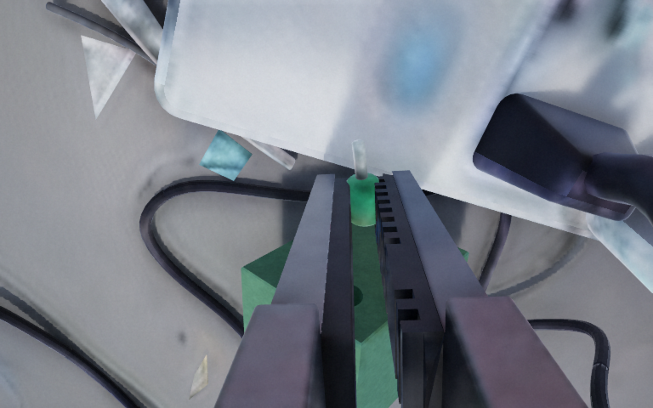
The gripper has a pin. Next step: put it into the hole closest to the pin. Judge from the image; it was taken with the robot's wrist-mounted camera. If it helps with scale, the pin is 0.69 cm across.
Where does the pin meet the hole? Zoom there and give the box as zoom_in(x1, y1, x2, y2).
zoom_in(210, 80, 480, 350)
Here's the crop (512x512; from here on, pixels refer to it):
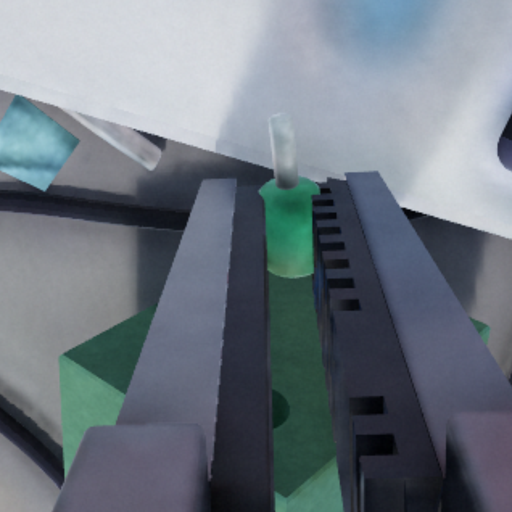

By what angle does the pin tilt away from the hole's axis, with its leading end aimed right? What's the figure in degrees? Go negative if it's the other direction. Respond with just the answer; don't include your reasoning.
10

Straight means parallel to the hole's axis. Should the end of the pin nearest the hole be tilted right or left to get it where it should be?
left
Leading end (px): (295, 264)
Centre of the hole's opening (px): (252, 407)
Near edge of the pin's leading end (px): (294, 280)
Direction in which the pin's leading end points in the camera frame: [0.13, 0.88, 0.45]
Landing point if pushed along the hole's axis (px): (282, 408)
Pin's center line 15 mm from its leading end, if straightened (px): (308, 131)
